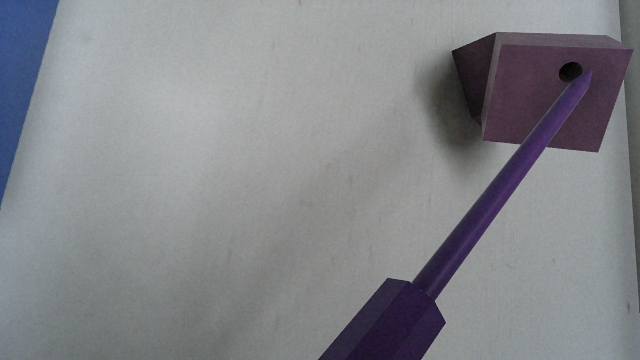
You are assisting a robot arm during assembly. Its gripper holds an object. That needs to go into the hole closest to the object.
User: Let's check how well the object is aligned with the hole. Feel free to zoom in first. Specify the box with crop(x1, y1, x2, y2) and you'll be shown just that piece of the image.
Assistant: crop(500, 0, 640, 140)
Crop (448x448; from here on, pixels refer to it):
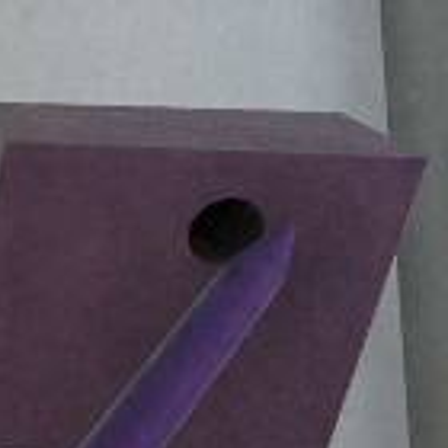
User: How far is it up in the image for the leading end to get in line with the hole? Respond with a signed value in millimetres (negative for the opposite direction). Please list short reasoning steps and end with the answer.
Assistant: Leading end at [287, 229], hole at [225, 231]
Gap along the axis ≈ 12.4 mm
Pushed straight in, it lands at [262, 207]
Its miss has a component of 27.1 px up in the image
Scale that way ≈ 8.51 px/mm
Offset = 27.1 / 8.51 = 3.2 mm
Answer: -3.2
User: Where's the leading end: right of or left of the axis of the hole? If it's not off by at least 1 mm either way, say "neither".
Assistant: Right
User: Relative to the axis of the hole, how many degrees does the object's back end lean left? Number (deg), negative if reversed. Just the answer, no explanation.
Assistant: 23
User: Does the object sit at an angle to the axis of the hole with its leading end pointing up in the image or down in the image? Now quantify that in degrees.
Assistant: Up, 13°
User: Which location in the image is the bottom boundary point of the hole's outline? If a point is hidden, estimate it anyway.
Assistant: [215, 264]
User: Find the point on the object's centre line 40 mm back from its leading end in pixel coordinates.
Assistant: [165, 389]
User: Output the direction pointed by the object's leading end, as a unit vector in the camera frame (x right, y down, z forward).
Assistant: [0.66, -0.54, 0.52]
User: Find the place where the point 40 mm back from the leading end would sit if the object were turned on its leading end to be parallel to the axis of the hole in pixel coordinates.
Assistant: [400, 328]
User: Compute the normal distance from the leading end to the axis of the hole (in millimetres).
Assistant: 4.5 mm
